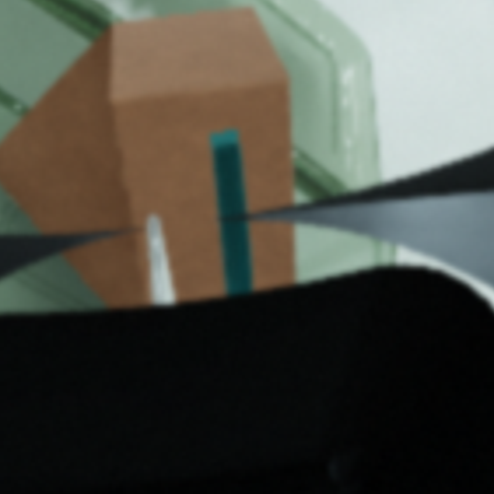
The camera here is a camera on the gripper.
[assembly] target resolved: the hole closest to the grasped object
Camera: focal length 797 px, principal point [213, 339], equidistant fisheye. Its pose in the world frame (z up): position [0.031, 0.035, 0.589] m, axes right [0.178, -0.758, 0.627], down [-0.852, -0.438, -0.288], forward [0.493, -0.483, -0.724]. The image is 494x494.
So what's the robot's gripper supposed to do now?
Tilt the grasped object's back end 24 degrees to the near side, pivoting on its leading end. Move the grasped object 14.0 mm right and 6.8 mm to the far side. Then guide it straight in.
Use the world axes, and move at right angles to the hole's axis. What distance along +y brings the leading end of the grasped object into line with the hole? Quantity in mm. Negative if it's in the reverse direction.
-14.4
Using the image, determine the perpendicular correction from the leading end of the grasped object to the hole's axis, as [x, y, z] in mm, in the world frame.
[2.4, -14.4, 5.1]
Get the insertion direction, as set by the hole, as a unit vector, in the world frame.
[0.91, 0.00, -0.42]
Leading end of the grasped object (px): [167, 291]
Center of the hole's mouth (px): [237, 263]
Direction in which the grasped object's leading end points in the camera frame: [-0.13, -0.90, 0.41]
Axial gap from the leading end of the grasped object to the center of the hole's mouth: 14.3 mm
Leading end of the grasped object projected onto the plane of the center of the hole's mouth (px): [163, 247]
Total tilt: 24 degrees
